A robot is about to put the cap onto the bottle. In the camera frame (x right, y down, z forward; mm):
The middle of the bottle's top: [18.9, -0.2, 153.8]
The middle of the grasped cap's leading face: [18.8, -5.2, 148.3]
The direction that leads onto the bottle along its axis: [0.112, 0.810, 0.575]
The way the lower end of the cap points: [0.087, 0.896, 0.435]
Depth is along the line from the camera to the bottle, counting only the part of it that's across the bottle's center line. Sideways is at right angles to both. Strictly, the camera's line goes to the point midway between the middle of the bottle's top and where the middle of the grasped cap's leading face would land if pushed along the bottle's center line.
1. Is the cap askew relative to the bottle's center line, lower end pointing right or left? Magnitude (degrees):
1° left
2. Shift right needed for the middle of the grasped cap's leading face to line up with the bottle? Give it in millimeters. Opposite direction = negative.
-0.8
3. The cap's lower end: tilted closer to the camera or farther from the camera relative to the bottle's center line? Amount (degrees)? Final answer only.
9° closer
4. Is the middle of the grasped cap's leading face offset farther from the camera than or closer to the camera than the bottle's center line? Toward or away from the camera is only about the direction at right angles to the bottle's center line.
closer
